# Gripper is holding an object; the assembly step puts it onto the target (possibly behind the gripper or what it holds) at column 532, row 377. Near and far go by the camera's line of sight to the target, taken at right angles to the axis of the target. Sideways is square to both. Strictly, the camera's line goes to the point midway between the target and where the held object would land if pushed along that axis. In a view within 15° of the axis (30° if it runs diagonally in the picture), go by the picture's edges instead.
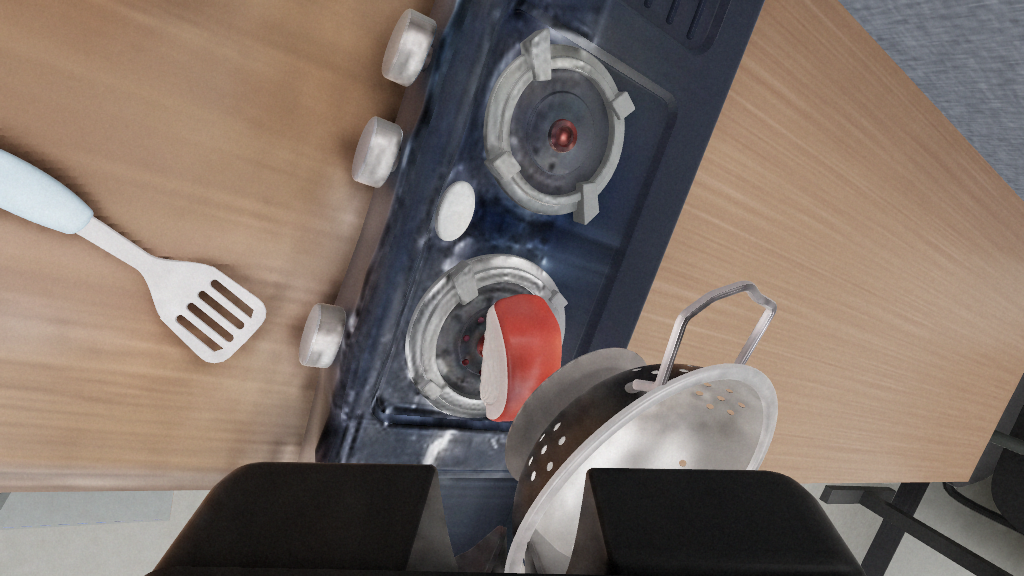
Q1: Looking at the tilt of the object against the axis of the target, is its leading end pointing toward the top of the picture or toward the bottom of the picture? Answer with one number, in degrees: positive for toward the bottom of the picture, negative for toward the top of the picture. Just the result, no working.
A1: -7
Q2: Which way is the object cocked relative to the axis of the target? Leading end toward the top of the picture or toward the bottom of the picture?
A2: up
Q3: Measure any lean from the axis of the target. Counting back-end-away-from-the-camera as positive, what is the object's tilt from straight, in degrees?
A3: 9 degrees
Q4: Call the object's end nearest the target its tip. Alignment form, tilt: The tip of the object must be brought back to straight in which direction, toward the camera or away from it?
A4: The tip must be brought back 9° away from the camera.
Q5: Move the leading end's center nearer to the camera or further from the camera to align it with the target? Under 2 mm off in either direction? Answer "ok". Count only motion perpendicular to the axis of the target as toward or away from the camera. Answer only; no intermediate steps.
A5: further
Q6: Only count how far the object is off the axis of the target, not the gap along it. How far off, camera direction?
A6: 5.6 mm too close to the camera.
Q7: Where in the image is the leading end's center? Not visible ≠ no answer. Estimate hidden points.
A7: (580, 419)
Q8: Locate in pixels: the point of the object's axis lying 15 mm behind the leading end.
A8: (606, 449)
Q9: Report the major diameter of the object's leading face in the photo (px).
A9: 174
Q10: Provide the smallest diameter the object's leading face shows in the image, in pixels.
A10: 99
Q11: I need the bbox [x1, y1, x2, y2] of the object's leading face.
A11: [503, 346, 648, 485]
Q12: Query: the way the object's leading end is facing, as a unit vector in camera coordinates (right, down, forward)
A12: [-0.47, -0.47, 0.75]
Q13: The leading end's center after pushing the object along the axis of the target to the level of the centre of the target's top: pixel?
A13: (524, 370)
